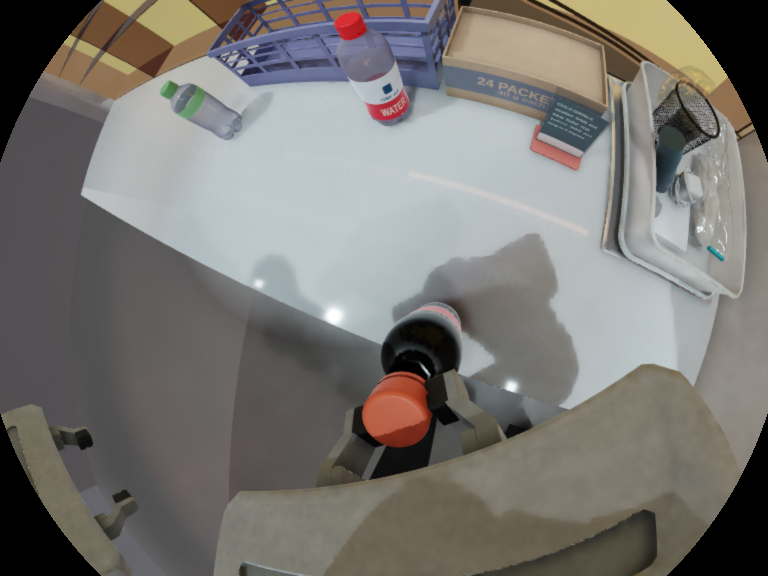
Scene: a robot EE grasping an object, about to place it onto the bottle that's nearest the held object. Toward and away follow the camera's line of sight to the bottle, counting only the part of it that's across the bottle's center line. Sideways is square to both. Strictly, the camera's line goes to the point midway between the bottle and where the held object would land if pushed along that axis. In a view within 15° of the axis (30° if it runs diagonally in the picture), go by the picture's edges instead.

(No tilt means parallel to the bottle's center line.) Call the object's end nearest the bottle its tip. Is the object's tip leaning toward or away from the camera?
It's leaning toward the camera.
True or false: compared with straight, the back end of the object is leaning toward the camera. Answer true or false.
false
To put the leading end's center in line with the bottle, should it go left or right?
left
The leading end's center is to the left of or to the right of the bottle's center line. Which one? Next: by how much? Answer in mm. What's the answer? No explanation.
3 mm right
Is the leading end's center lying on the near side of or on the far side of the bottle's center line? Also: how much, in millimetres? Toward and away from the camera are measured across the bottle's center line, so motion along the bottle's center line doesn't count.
3 mm to the far side
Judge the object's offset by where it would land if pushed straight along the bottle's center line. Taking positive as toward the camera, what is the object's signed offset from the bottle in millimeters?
-3 mm
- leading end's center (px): (404, 399)
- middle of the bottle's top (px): (408, 379)
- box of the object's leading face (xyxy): [374, 371, 435, 425]
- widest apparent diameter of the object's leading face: 62 px
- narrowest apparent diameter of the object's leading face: 53 px
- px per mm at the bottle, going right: 1.8
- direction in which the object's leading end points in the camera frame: [0.27, -0.07, 0.96]
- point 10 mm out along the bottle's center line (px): (405, 385)
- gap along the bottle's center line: 21 mm
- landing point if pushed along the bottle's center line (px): (411, 385)
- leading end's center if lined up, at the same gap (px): (401, 393)
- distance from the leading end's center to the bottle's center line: 4 mm
